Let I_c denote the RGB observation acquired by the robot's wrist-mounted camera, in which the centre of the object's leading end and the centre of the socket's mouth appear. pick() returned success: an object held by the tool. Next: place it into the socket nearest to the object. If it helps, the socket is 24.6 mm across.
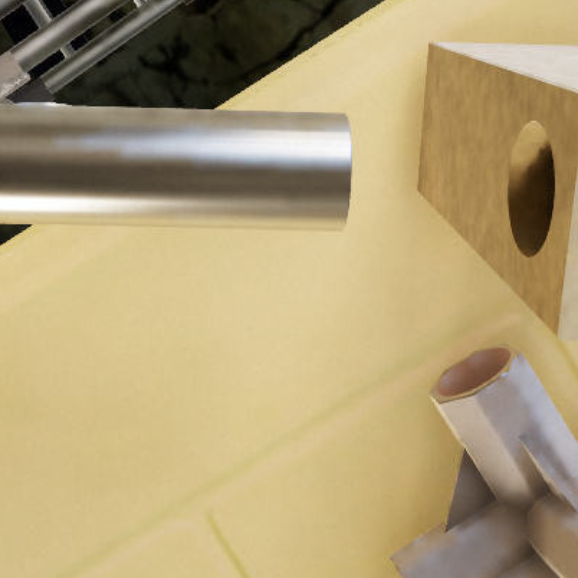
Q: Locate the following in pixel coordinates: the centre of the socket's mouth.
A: [529, 189]
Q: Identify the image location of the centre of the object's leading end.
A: [344, 172]
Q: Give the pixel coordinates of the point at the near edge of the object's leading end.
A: [352, 172]
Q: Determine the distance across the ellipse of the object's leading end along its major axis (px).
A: 119
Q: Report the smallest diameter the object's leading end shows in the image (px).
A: 16
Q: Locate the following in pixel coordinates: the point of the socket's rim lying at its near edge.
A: [554, 190]
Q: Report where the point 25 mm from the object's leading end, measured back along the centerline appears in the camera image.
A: [206, 169]
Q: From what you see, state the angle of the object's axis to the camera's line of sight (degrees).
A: 83
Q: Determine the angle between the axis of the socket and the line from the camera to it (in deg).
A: 71
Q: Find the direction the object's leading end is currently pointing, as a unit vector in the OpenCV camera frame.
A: [1.00, 0.02, 0.01]
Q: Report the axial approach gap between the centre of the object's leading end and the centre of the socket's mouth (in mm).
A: 33.6
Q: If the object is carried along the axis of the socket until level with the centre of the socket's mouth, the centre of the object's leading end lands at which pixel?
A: [526, 176]
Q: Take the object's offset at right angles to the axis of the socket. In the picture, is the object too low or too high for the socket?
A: It's too high in the picture.
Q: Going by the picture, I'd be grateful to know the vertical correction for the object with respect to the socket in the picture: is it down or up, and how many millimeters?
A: Down, 2.3 mm
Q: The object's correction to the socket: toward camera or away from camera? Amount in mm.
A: Toward camera, 2.0 mm.
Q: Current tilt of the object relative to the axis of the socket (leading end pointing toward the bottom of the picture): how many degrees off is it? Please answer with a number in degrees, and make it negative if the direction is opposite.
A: 0
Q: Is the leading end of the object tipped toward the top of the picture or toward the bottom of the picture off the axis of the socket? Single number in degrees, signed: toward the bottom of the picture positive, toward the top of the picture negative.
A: 0
